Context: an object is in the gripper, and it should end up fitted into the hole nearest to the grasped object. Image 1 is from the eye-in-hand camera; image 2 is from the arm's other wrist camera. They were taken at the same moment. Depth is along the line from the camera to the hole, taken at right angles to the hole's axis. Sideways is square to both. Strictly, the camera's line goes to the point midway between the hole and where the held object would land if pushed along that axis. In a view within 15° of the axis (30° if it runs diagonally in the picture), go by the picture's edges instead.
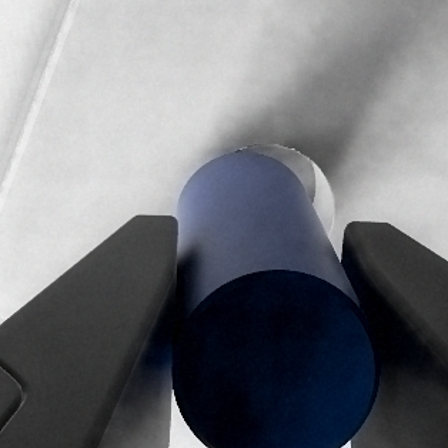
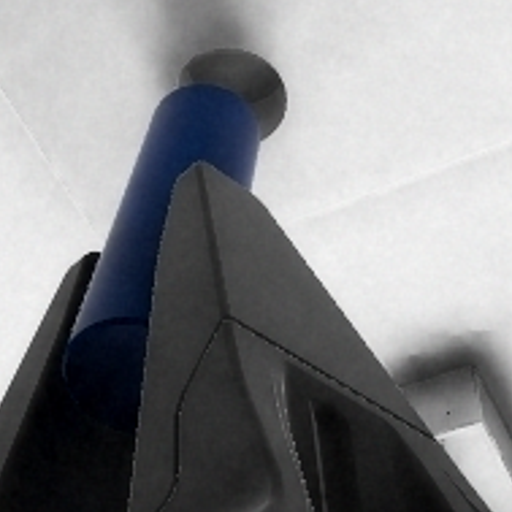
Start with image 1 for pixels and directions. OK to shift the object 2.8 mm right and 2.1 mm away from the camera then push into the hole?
Yes. It's already straight, so go ahead.
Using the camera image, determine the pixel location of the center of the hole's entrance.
(266, 211)
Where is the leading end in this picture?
(243, 217)
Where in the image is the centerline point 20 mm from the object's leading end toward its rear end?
(253, 265)
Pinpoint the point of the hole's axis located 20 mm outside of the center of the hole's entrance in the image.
(287, 258)
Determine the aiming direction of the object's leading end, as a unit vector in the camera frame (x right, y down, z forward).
[-0.04, -0.12, 0.99]
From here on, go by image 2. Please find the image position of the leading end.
(206, 131)
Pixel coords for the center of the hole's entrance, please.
(230, 99)
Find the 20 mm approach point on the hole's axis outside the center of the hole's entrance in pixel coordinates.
(217, 172)
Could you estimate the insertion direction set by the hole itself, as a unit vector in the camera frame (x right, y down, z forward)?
[0.10, -0.41, 0.91]
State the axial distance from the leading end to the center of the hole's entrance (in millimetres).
6.4
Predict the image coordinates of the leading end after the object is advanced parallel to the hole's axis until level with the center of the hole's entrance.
(210, 109)
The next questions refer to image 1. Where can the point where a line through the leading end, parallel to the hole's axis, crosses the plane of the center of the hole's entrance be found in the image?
(238, 204)
